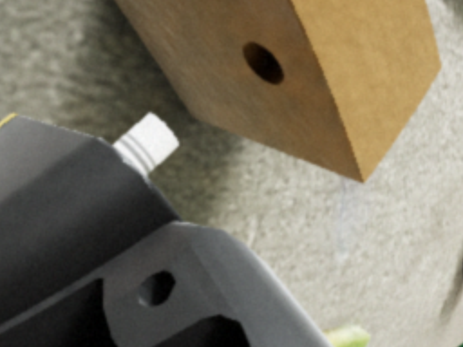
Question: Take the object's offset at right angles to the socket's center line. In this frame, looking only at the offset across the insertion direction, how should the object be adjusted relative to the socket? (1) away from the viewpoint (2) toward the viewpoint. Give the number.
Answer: 2
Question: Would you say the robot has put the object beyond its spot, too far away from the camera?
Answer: Yes
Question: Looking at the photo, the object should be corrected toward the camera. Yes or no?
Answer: Yes
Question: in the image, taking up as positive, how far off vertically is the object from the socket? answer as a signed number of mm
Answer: +4.9 mm
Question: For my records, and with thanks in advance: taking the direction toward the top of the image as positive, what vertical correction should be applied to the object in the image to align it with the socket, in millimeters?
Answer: -4.9 mm
